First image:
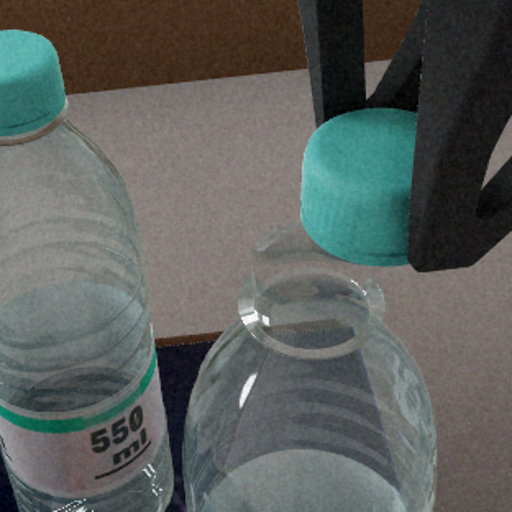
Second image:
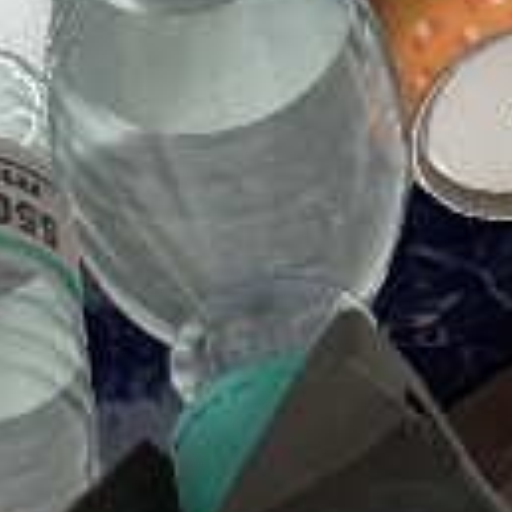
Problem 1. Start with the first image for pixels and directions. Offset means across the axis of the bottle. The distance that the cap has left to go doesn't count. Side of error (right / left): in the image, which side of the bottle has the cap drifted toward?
Right
